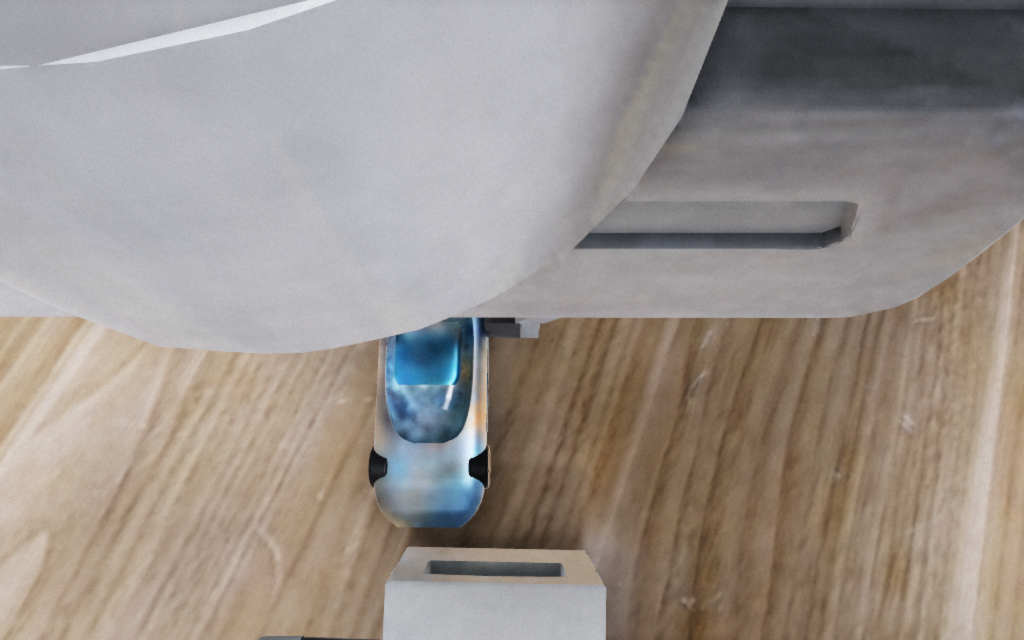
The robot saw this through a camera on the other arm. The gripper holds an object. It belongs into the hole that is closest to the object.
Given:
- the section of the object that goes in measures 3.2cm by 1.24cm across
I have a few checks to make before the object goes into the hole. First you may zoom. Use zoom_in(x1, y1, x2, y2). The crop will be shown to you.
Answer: zoom_in(180, 170, 650, 640)
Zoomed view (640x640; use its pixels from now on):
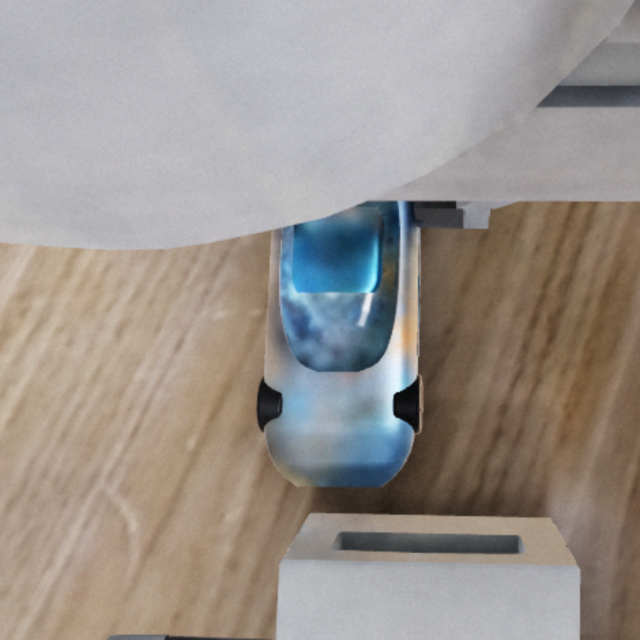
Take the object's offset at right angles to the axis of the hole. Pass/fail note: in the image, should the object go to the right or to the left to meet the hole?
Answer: To the right
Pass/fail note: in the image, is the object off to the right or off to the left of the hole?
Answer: Off to the left
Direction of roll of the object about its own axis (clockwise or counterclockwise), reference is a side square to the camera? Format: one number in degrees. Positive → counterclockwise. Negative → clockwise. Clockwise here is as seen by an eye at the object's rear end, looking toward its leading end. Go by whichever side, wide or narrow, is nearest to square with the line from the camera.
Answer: -8.7
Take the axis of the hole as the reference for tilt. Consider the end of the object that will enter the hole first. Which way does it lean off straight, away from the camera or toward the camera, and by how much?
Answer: Toward the camera, 7.5°
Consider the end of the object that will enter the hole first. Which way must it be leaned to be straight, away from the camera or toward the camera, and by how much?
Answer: Away from the camera, 7.5°
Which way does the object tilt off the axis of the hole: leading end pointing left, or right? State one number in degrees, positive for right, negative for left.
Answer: 0.7
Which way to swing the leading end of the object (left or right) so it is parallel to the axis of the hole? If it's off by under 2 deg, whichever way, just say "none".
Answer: none
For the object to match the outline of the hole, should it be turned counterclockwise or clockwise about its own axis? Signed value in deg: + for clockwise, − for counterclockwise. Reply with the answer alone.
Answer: -3.2
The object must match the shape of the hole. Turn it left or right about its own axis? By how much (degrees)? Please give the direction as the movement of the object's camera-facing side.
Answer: 3.2 deg right
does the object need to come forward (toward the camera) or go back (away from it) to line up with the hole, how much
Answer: forward, 18 mm
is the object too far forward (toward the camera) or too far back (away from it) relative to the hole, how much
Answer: too far back, 18 mm
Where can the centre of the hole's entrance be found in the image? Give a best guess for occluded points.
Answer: [429, 542]
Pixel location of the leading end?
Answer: [339, 486]
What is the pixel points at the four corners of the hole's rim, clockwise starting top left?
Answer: [338, 531], [520, 535], [528, 555], [329, 551]
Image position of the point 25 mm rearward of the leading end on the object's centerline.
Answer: [343, 356]
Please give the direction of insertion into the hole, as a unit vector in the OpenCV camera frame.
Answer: [-0.03, 0.99, -0.11]
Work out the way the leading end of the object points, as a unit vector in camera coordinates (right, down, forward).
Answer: [0.00, 0.97, -0.24]
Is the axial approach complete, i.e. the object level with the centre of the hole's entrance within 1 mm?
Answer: no
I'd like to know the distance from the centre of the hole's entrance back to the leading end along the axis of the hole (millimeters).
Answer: 6
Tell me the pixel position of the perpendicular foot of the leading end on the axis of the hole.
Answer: [430, 508]
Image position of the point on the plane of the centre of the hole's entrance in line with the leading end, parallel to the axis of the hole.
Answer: [337, 517]
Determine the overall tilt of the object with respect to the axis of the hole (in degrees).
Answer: 7.5
